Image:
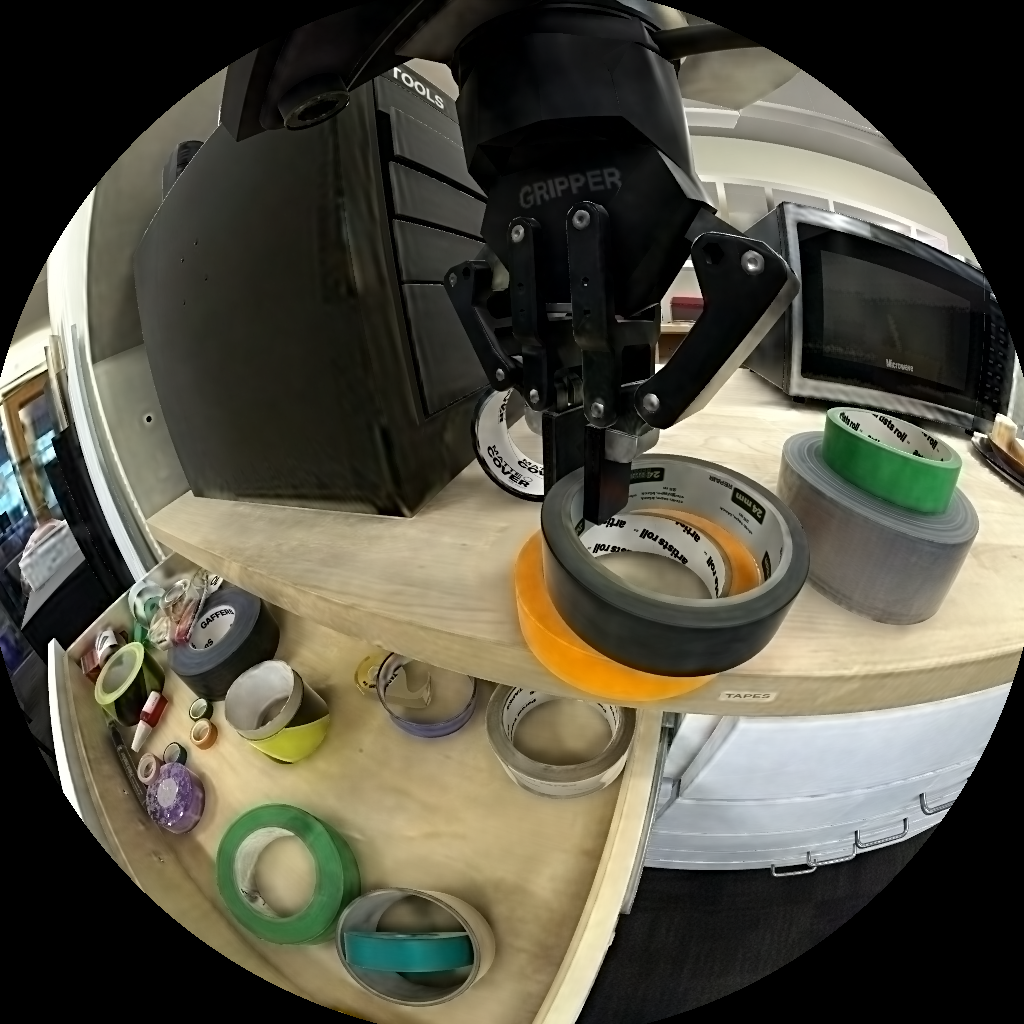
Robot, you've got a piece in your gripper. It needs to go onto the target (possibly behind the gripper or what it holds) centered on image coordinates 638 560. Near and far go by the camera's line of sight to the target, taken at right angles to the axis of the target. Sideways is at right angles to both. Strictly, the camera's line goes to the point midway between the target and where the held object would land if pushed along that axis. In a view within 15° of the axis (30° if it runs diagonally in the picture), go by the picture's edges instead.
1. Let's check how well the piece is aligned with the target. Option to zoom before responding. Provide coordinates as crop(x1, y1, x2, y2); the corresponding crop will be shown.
crop(350, 370, 920, 940)
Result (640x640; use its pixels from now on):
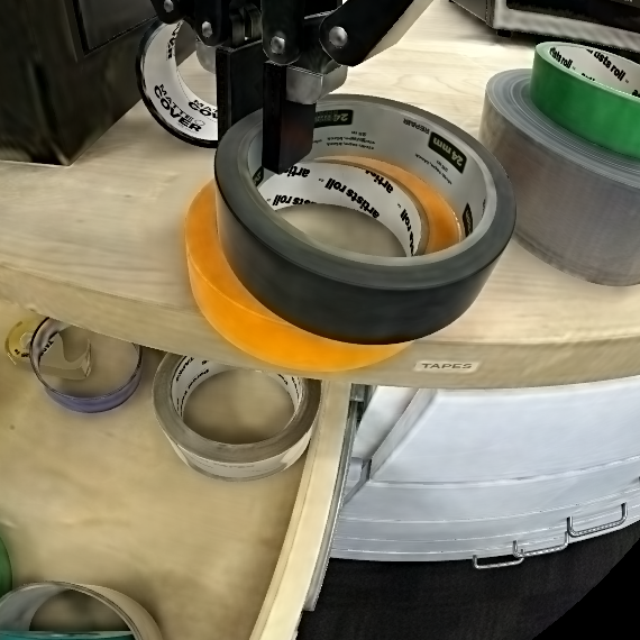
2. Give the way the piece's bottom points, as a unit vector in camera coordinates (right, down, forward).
[0.09, 0.83, 0.56]
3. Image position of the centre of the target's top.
(324, 213)
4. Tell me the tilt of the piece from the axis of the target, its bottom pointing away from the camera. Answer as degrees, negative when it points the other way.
3
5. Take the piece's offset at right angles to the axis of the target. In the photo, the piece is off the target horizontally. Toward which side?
The right side
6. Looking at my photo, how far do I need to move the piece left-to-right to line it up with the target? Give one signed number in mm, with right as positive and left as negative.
-12.5 mm
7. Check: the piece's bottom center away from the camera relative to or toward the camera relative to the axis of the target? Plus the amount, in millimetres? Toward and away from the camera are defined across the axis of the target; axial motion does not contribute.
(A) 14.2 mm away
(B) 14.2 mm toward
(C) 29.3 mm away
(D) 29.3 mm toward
B
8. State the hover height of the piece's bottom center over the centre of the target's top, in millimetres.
9.3 mm
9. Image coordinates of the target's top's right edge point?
(460, 225)
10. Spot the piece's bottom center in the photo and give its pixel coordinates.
(358, 221)
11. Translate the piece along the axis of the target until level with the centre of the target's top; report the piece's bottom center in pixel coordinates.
(354, 242)
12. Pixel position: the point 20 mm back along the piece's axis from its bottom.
(368, 172)
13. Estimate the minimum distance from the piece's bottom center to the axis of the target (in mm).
19.0 mm
